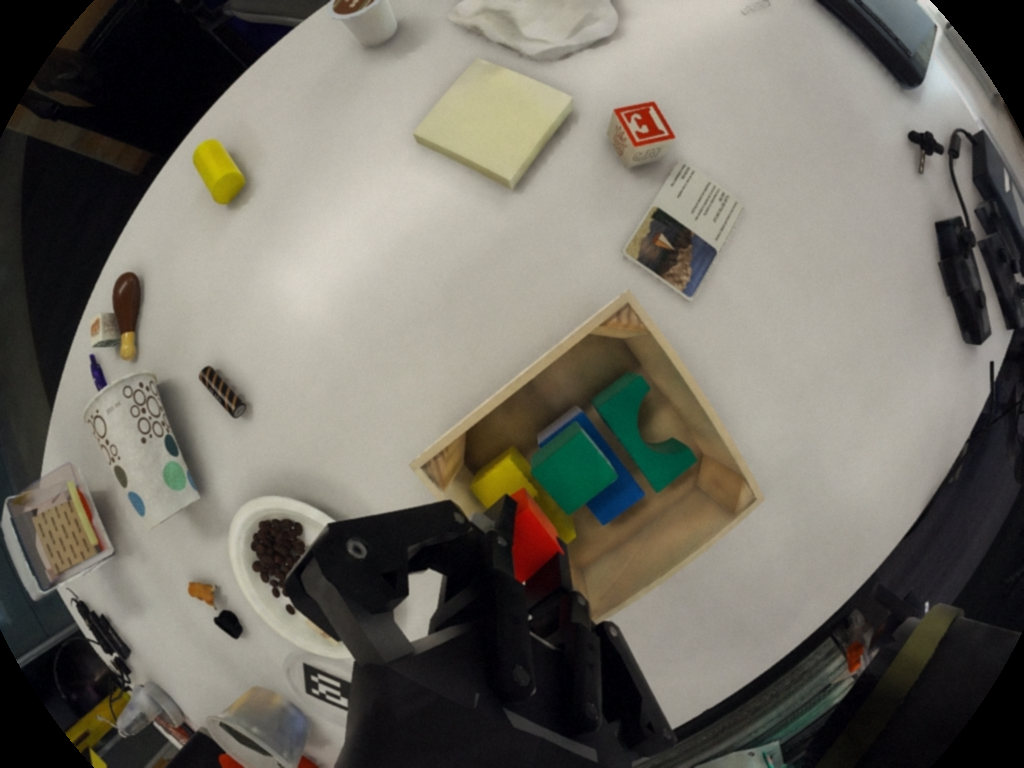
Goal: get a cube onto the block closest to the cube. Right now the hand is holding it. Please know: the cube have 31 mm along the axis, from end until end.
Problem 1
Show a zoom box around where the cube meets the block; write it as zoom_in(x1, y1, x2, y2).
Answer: zoom_in(380, 400, 580, 600)
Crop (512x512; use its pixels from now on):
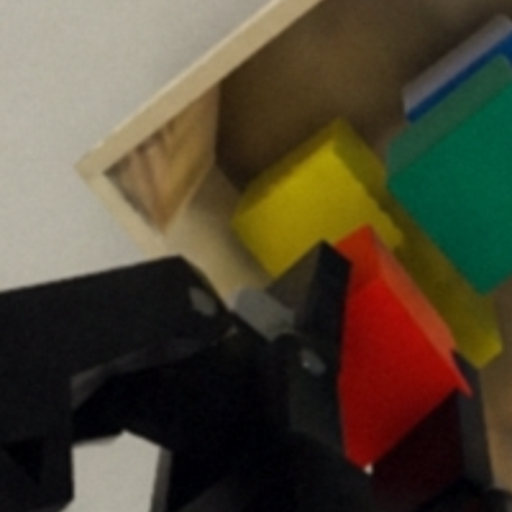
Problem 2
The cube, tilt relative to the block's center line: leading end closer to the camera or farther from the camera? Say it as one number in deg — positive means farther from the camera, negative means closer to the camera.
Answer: 1
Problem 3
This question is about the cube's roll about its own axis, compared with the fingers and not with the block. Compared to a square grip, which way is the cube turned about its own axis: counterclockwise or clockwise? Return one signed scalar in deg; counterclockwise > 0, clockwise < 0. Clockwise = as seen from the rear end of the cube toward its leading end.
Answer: -12
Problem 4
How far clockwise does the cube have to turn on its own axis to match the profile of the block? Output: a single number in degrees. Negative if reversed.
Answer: -4
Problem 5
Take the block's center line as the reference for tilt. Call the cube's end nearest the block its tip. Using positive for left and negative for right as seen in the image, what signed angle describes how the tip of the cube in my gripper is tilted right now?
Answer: 6°
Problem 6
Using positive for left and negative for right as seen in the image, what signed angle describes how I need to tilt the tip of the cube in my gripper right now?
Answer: -6°
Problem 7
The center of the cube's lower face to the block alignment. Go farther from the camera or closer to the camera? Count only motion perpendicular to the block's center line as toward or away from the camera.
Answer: Farther
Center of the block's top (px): [367, 292]
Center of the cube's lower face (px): [350, 314]
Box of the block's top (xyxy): [226, 146, 505, 421]
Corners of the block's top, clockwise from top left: [226, 225], [332, 146], [505, 351], [399, 421]
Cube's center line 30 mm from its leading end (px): [361, 384]
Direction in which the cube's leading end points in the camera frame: [-0.05, -0.06, 1.00]
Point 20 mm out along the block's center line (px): [364, 332]
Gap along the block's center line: 17.8 mm
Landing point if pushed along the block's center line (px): [354, 280]
